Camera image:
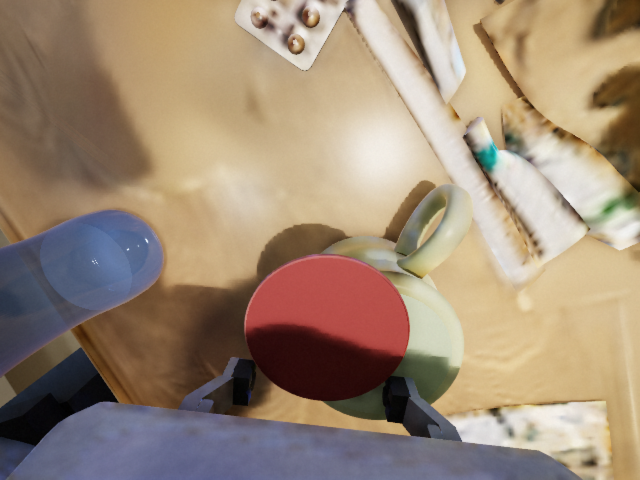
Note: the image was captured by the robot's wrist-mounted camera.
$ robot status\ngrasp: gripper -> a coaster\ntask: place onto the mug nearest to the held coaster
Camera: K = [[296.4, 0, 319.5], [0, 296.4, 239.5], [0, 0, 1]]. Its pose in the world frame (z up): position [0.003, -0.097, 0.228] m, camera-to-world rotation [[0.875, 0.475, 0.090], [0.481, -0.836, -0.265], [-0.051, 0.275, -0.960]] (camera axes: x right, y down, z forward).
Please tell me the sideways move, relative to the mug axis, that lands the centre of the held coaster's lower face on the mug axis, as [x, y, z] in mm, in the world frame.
[35.2, -1.7, 0.0]

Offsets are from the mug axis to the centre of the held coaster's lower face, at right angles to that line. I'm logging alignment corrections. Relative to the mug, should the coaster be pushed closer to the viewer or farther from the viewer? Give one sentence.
It should be pushed farther from the viewer.

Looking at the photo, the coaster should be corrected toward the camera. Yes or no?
No

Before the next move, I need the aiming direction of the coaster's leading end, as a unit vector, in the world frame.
[-0.02, -0.01, -1.00]

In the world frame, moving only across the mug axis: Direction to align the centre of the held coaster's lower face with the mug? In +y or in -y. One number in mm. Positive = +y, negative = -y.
-2

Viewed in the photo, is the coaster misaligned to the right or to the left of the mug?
Left

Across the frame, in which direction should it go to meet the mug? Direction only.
right

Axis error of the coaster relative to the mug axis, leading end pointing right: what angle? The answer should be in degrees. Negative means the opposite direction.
-1.2

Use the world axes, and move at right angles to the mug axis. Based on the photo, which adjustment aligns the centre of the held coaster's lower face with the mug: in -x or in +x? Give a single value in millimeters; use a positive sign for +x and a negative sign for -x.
35

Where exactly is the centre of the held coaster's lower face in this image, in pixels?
(326, 330)

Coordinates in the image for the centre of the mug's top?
(378, 356)

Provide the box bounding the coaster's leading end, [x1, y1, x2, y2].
[246, 253, 408, 396]

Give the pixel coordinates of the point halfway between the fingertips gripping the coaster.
(320, 375)

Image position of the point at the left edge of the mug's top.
(297, 361)

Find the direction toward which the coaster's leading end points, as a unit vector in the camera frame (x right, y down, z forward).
[0.03, -0.27, 0.96]

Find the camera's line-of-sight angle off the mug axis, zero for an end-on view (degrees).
37.9 deg

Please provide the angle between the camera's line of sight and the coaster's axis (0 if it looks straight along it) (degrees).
32.8 deg

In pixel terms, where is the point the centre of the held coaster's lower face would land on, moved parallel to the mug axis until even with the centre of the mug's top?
(326, 326)

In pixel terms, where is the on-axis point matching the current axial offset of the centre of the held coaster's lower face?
(379, 360)
